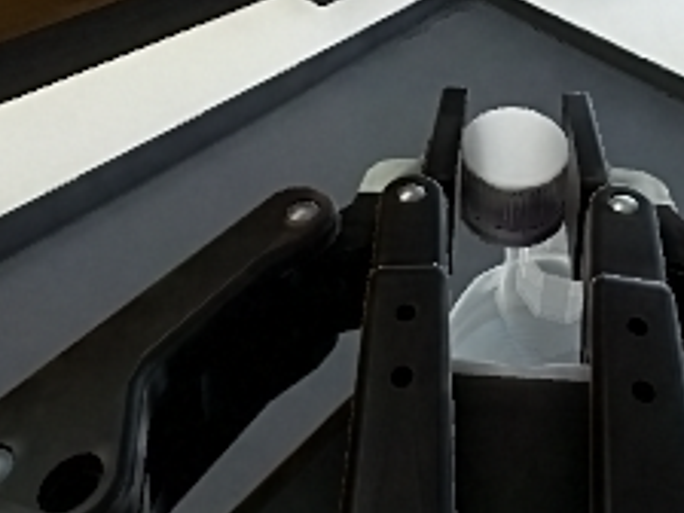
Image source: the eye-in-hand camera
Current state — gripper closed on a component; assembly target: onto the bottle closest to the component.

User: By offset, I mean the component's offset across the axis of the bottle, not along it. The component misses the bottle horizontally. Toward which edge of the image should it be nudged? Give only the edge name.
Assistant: right

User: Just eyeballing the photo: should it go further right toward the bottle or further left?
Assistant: It should go further right.

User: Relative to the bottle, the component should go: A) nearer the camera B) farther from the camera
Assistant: B

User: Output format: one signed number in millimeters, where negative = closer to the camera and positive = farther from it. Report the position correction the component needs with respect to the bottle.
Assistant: 4
